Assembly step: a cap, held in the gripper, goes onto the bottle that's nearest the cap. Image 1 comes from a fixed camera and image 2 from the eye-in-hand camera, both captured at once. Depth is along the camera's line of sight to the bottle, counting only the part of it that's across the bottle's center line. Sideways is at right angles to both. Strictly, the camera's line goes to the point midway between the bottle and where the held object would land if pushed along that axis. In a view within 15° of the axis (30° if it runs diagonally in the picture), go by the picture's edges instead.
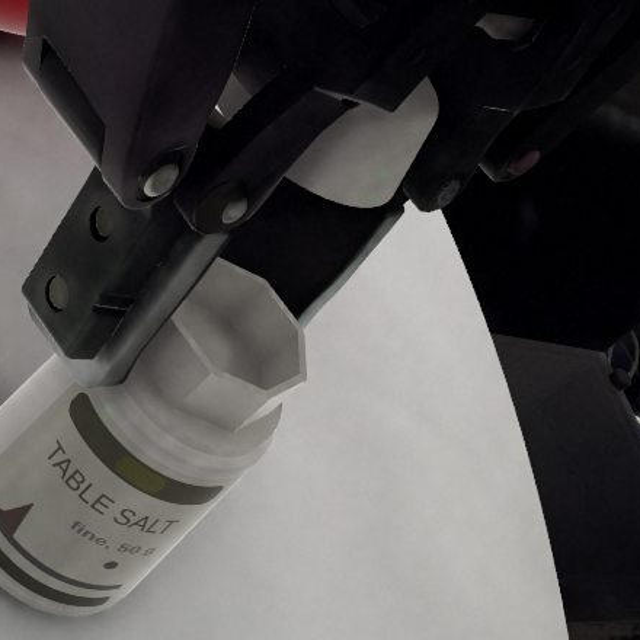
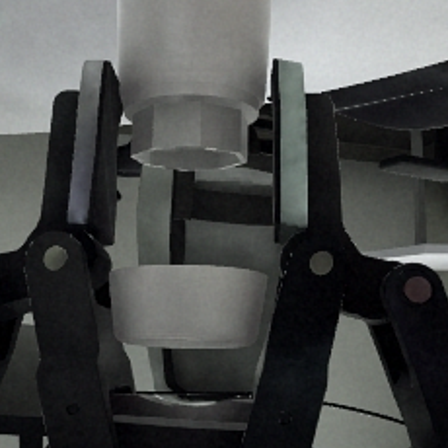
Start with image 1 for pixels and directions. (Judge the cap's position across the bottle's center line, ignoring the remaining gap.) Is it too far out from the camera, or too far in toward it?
Too far out from the camera, 8 mm.
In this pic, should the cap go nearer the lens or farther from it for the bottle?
Nearer
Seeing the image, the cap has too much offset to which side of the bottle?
The left
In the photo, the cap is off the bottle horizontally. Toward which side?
The left side
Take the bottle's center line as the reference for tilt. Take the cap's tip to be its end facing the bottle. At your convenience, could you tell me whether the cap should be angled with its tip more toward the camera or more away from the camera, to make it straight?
Away
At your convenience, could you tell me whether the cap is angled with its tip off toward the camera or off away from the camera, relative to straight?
Toward
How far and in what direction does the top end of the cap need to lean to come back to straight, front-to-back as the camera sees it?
3° toward the camera
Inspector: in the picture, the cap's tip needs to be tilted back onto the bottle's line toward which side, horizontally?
Left
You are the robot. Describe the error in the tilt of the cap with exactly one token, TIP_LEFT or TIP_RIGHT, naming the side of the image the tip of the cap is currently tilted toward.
TIP_RIGHT
